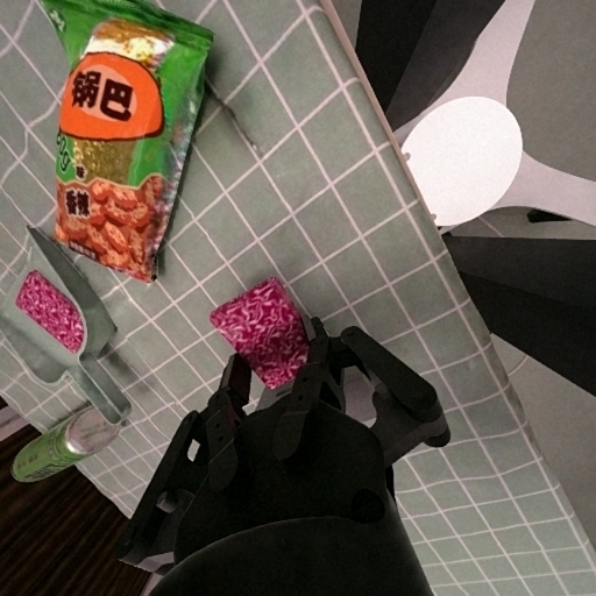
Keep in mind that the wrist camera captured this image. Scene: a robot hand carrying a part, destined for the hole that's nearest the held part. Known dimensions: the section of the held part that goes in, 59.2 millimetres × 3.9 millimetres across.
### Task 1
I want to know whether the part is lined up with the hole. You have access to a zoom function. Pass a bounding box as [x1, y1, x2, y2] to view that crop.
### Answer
[220, 260, 380, 420]
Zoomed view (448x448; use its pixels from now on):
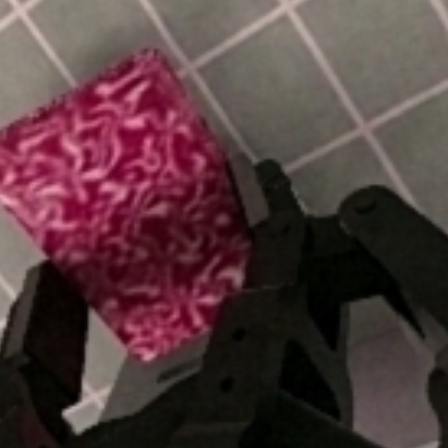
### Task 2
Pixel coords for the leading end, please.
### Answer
(219, 320)
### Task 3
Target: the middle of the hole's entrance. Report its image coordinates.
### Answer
(235, 345)
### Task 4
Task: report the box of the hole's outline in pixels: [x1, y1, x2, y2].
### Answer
[156, 304, 321, 384]
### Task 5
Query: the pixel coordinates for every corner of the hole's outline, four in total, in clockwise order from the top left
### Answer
(160, 372), (320, 304), (321, 315), (156, 384)
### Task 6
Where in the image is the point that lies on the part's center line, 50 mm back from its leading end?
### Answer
(136, 207)
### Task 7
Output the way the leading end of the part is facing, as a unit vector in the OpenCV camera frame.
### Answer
[0.48, 0.79, 0.38]
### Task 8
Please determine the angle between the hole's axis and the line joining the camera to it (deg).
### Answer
61°
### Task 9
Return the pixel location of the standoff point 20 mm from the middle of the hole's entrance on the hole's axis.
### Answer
(201, 296)
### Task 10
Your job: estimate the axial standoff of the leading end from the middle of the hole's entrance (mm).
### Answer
7 mm
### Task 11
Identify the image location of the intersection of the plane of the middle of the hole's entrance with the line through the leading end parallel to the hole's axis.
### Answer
(231, 337)
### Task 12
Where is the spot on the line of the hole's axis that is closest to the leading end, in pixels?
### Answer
(223, 328)
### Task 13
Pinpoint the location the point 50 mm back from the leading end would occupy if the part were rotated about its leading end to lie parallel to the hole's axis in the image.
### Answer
(131, 195)
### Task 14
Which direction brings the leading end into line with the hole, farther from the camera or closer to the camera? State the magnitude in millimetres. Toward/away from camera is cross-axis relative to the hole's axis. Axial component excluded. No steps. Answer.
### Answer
Closer, 6 mm
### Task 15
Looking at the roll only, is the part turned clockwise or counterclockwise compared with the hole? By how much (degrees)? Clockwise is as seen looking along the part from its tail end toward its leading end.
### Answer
Counterclockwise, 12°
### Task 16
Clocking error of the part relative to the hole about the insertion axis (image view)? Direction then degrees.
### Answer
CCW 12 deg
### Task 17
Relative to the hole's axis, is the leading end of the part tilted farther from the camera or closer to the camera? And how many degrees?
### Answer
Farther, 12°
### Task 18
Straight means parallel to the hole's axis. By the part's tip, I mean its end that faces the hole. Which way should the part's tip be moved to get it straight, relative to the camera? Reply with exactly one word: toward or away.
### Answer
toward
